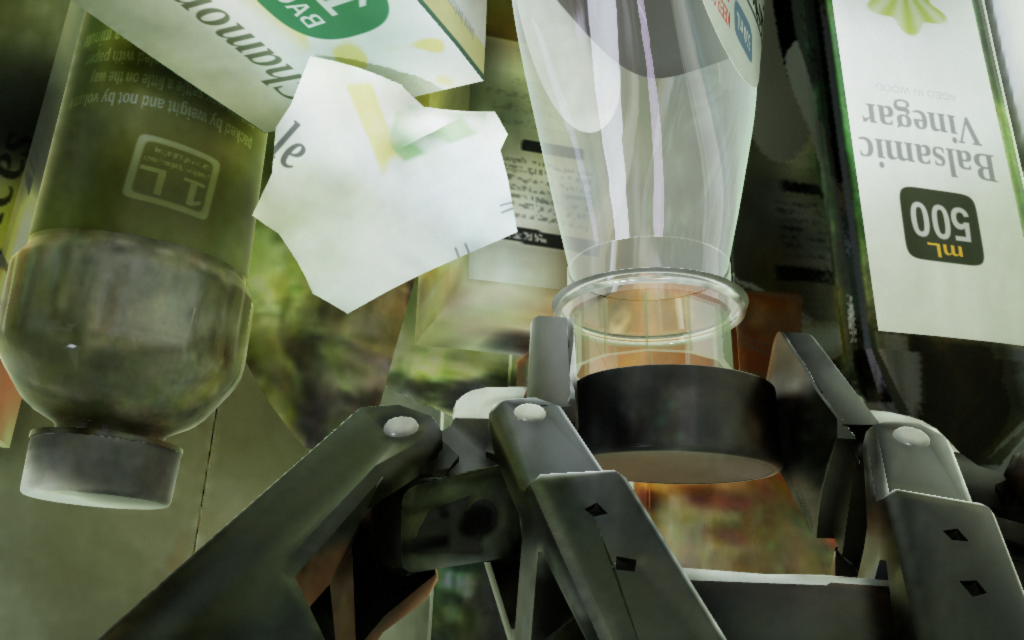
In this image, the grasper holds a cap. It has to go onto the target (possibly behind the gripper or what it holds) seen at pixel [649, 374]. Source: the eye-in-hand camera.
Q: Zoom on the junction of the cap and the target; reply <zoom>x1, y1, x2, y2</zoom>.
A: <zoom>480, 250, 830, 600</zoom>
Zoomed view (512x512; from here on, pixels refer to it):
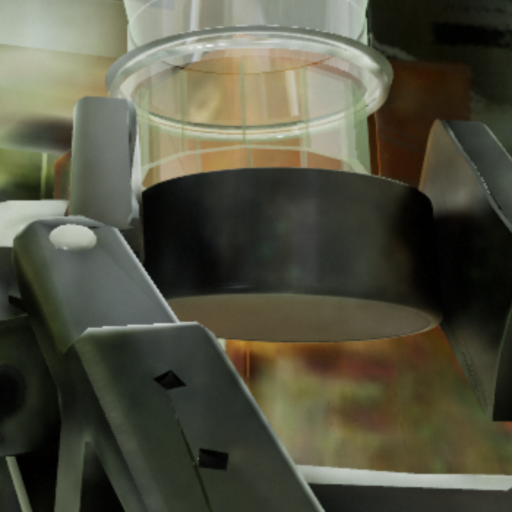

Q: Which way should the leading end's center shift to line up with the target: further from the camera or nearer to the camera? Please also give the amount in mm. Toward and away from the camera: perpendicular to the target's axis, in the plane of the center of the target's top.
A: further, 11 mm

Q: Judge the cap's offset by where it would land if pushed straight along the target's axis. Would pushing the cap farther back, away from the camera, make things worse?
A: No

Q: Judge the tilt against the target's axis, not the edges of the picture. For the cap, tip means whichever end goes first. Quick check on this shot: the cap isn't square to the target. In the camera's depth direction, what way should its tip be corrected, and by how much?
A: Away from the camera, 2°

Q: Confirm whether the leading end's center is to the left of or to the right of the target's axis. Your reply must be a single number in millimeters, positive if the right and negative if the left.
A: +4

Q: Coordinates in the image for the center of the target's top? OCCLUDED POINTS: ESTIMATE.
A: (248, 182)

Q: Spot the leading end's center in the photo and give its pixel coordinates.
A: (279, 204)

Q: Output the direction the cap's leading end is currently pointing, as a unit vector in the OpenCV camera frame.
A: [0.04, -0.95, 0.31]

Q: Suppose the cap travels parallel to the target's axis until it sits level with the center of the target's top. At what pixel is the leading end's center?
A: (278, 158)

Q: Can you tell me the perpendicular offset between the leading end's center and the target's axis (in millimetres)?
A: 11 mm
